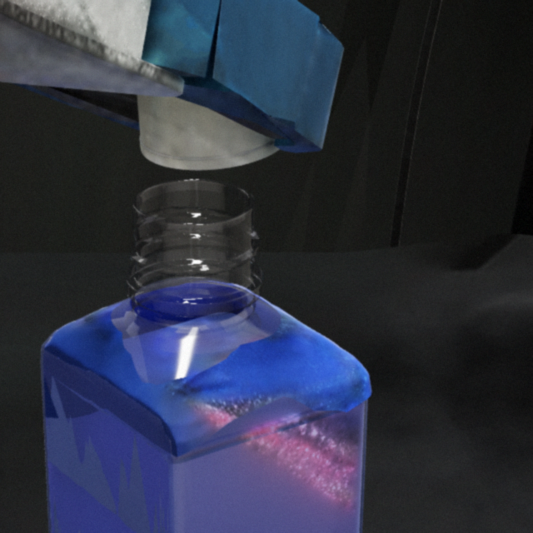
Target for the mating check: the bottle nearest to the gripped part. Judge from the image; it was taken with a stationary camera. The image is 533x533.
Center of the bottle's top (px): (193, 200)
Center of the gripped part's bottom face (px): (215, 140)
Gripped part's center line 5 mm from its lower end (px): (213, 123)
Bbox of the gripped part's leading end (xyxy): [141, 113, 289, 170]
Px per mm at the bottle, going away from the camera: 1.4
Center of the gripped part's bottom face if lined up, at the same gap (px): (192, 146)
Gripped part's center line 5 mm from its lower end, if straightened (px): (215, 123)
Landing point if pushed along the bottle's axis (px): (215, 194)

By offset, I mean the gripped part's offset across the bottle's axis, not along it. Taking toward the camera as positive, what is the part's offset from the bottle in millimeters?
-4 mm

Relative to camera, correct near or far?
Near

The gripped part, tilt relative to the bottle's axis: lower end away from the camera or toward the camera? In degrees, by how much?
Away, 1°

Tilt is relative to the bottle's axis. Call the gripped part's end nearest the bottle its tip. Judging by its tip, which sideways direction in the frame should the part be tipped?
Left
